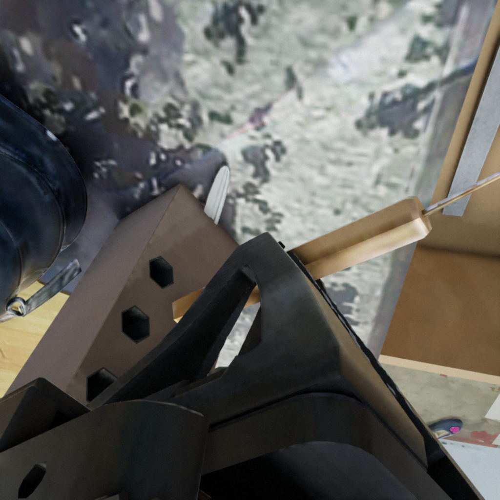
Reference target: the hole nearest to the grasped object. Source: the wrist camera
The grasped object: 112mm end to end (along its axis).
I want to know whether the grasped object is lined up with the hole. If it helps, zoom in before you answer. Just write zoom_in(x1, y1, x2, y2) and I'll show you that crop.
zoom_in(90, 260, 210, 380)
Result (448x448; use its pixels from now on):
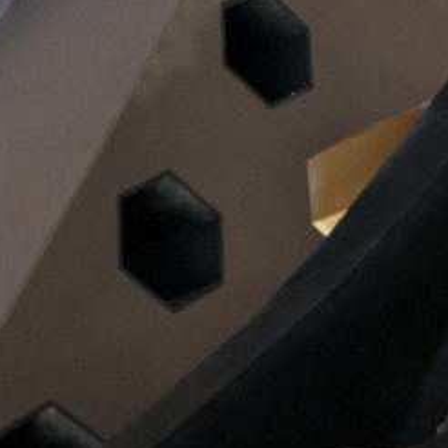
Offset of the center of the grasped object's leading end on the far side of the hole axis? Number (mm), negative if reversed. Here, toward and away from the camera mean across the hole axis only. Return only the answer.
+3.0
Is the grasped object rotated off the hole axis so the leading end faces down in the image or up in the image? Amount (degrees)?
1° down
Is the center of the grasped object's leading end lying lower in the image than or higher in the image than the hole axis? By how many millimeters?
2.6 mm lower
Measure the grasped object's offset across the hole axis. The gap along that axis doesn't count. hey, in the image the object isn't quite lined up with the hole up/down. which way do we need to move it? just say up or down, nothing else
up
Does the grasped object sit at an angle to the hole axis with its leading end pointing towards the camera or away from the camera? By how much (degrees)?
2° towards
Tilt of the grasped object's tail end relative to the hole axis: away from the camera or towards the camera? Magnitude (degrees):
2° away
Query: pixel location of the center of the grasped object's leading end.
x=343, y=203
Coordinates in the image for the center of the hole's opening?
x=171, y=240
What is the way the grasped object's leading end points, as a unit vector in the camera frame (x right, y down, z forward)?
[-0.77, 0.37, 0.52]
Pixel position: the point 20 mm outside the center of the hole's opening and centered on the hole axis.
x=328, y=176
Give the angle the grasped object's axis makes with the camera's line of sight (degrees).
49
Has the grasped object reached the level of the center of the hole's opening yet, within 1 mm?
No
